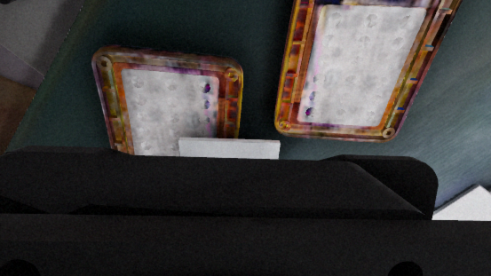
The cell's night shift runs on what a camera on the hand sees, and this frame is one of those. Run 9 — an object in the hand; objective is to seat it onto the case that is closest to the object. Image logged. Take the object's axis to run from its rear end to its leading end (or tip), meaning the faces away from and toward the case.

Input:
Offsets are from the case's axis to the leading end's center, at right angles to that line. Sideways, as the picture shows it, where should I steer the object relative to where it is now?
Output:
Further left
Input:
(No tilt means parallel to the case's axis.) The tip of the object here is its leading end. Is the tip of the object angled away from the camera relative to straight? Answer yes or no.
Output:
yes
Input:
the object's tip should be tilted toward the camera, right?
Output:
yes
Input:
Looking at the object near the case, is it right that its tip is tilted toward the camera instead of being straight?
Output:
No
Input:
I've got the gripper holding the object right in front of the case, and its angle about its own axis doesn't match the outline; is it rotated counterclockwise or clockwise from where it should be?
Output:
It's rotated 1.7° counterclockwise from where it should be.
